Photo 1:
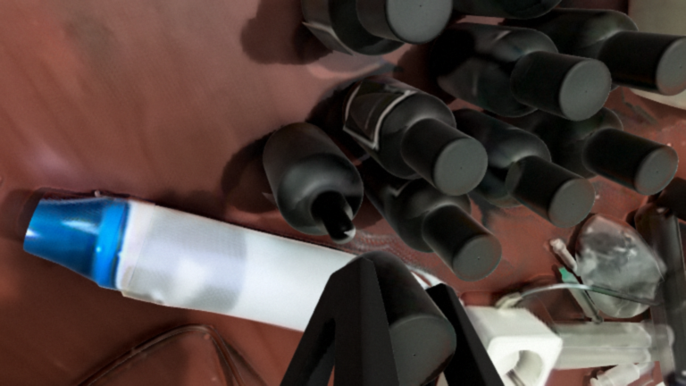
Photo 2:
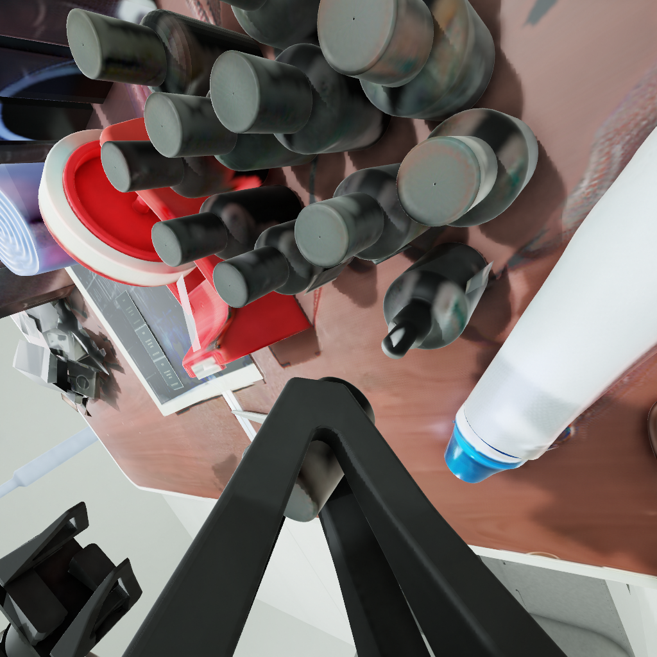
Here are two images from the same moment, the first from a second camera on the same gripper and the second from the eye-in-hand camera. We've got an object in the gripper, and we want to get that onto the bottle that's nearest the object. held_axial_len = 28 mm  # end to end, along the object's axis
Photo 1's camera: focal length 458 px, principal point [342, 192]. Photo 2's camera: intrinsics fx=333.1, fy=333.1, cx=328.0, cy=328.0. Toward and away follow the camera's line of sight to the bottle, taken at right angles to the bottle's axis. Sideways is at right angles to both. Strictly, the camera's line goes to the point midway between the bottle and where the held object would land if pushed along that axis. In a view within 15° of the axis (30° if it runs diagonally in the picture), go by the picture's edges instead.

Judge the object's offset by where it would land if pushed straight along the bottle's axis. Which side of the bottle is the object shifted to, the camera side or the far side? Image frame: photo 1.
The camera side, 2.3 mm.
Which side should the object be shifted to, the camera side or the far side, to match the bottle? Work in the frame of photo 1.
The far side, 2.3 mm.
